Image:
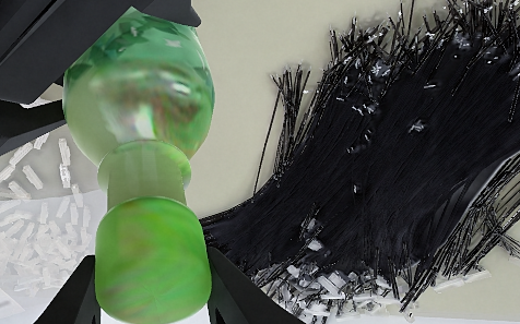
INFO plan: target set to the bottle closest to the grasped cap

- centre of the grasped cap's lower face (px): [148, 234]
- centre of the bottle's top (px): [147, 219]
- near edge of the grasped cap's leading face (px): [146, 195]
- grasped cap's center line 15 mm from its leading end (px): [152, 280]
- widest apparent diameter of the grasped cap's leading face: 105 px
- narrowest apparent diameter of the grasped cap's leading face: 73 px
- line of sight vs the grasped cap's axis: 49 degrees
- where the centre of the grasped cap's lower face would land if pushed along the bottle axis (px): [147, 217]

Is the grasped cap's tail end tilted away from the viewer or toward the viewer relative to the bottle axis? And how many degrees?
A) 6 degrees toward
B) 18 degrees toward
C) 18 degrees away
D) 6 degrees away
A
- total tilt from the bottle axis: 6 degrees
